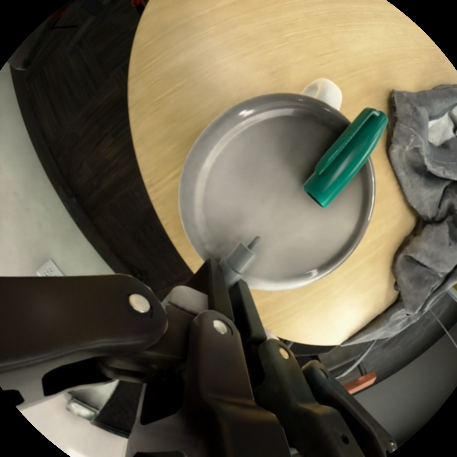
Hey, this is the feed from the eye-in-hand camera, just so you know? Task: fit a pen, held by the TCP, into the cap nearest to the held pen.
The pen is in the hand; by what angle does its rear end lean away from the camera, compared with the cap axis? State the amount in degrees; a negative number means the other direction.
-10
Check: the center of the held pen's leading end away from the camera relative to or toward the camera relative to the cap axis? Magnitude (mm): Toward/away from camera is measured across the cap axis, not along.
Hard to tell from this view: somewhere between 4.0 mm toward and 16.0 mm away. A closer look or another angle would help.
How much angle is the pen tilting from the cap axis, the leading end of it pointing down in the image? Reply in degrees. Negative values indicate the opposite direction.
-4
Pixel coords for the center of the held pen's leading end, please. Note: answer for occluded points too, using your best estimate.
(260, 236)
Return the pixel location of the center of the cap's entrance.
(313, 197)
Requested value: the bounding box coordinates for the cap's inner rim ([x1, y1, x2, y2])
[303, 188, 323, 207]
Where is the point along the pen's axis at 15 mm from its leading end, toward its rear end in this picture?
(236, 263)
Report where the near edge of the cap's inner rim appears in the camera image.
(314, 197)
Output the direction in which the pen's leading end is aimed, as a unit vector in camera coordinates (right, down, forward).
[0.63, -0.76, -0.15]
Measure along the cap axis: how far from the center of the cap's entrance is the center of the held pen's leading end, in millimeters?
26.4 mm
